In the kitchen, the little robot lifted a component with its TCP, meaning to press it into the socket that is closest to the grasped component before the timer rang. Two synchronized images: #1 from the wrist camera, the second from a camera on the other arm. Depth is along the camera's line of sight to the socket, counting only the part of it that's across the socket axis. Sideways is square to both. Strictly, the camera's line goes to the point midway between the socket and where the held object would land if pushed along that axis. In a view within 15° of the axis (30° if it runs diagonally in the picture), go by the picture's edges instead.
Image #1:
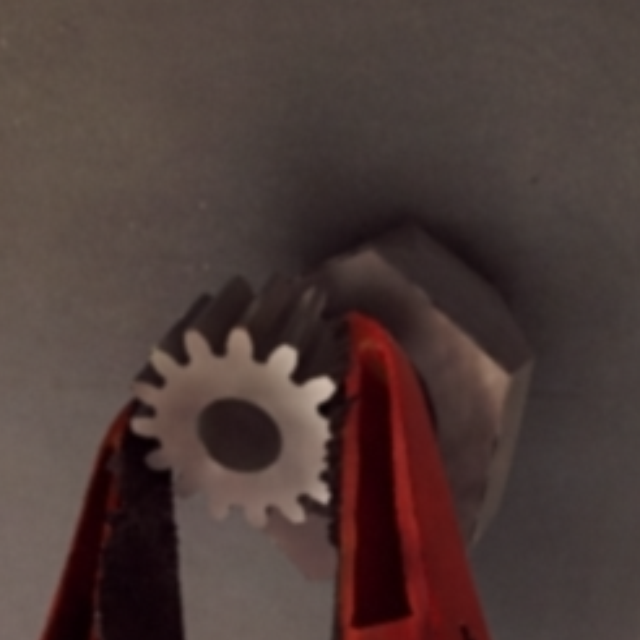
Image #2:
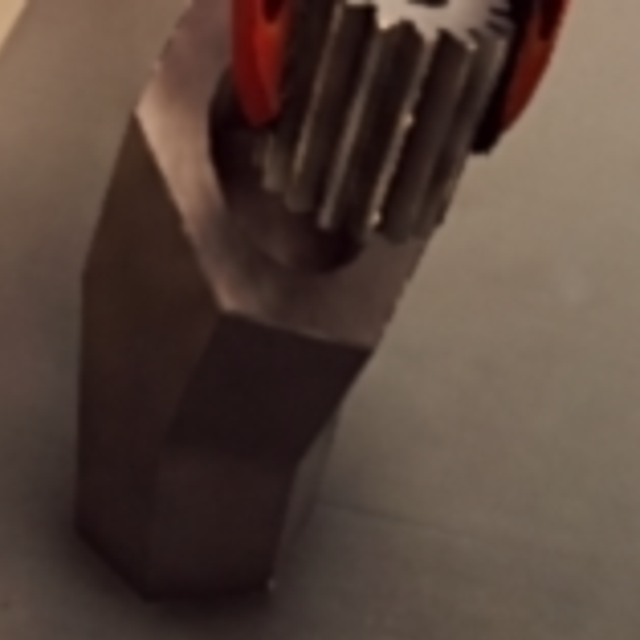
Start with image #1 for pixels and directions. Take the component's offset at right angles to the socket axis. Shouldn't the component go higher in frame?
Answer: No
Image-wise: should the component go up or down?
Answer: Down
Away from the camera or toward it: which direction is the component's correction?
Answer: Toward the camera.
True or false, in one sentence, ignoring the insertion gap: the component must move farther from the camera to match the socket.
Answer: False, it must not move farther from the camera.
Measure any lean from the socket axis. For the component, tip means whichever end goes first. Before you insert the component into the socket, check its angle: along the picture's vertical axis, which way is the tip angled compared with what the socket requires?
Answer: Up
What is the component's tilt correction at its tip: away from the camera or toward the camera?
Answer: The tip needs 5° toward the camera.
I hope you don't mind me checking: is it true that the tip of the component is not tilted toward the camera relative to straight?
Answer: Yes
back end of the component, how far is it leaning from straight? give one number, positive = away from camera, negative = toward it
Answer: -5°
